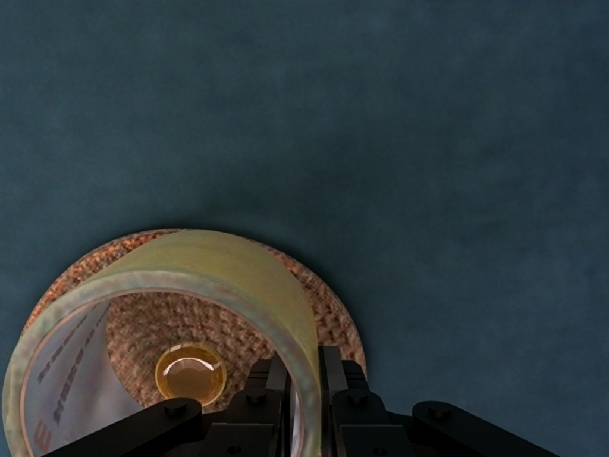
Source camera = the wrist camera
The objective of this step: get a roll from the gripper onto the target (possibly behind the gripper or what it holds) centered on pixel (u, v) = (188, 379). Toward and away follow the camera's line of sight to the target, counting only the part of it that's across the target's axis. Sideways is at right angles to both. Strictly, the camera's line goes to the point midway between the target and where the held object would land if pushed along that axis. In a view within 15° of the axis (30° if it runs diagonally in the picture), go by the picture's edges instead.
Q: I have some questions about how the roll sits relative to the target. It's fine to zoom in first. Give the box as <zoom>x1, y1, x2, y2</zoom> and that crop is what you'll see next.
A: <zoom>0, 87, 370, 457</zoom>
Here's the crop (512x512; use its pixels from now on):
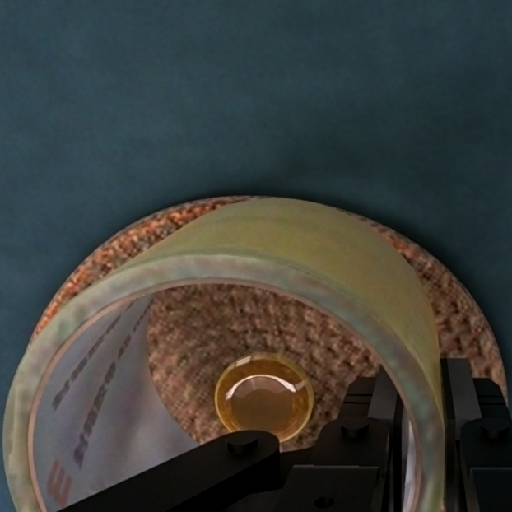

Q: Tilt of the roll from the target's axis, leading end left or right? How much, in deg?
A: right, 1 deg

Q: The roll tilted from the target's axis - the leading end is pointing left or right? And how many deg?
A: right, 1 deg

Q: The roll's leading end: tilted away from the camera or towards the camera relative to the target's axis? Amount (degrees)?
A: towards, 1 deg

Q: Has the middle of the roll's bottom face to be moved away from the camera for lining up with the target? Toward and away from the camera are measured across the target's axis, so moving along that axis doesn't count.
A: yes

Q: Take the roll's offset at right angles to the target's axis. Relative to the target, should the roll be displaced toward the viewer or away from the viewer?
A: Away from the viewer
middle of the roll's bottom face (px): (282,351)
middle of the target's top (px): (261,405)
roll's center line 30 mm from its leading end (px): (254,406)
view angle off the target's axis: 31 deg
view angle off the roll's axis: 28 deg
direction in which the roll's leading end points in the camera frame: [0.00, -0.19, 0.98]
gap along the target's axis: 9.1 mm
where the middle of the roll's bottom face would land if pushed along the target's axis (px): (288,338)
